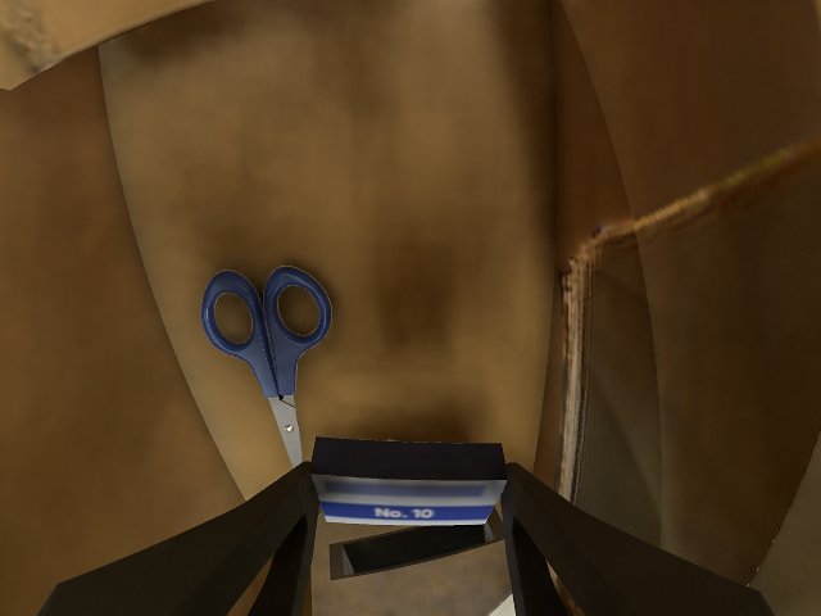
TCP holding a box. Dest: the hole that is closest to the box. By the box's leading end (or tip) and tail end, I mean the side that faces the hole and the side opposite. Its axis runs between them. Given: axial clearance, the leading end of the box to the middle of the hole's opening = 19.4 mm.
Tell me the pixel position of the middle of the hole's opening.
(416, 544)
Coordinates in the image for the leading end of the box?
(405, 508)
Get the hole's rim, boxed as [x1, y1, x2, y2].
[341, 510, 495, 576]
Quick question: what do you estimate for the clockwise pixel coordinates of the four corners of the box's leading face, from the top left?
(330, 487), (480, 490), (485, 525), (325, 522)
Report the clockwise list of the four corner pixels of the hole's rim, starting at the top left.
(341, 544), (482, 510), (495, 539), (344, 576)
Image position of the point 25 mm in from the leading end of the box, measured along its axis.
(410, 464)
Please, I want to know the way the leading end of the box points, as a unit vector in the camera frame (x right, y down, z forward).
[-0.05, 0.83, 0.56]
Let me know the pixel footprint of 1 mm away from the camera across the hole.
2.2
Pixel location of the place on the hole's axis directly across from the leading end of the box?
(406, 507)
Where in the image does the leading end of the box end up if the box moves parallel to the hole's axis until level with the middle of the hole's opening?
(415, 544)
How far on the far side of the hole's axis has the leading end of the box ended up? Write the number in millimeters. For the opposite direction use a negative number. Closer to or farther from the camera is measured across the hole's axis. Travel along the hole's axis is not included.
0
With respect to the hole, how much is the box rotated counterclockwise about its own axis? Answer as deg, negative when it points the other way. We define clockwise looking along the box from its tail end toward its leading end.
-11
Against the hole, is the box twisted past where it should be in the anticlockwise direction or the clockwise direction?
clockwise
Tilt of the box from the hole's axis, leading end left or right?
left
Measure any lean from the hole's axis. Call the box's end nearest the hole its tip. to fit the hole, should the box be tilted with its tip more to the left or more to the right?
right
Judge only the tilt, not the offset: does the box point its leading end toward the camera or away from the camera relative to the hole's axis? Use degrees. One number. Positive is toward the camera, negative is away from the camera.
-17
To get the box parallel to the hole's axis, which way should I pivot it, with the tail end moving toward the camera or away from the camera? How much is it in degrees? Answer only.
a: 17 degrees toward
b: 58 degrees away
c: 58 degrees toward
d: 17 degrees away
d
